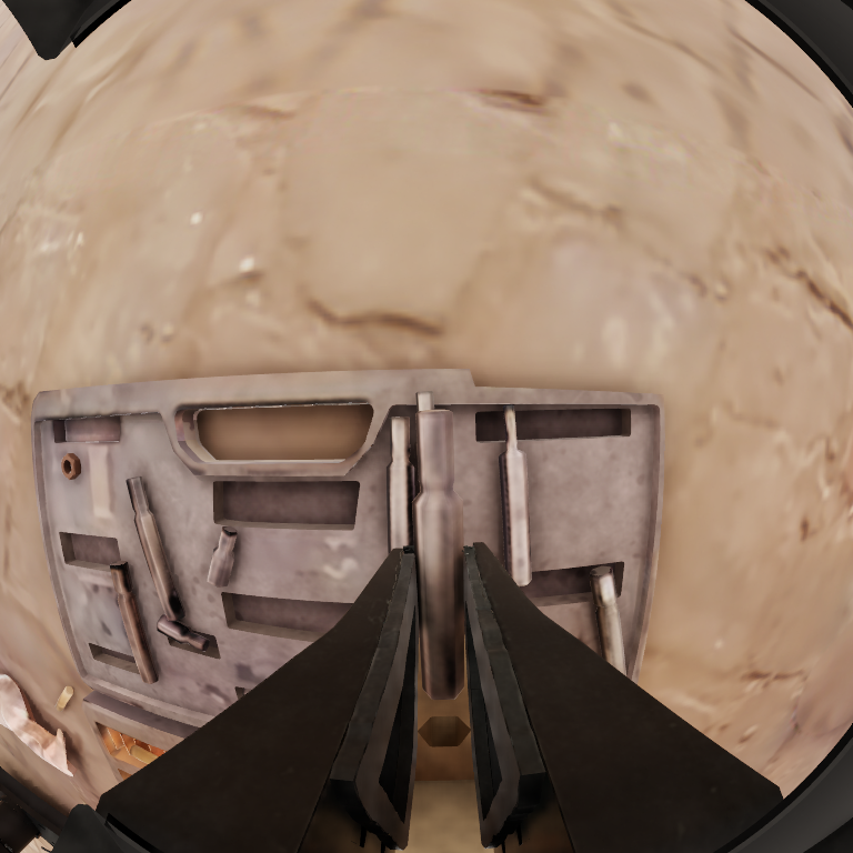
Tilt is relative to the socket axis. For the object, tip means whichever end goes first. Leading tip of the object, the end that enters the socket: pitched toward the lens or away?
Away

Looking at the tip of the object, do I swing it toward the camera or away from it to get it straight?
Toward
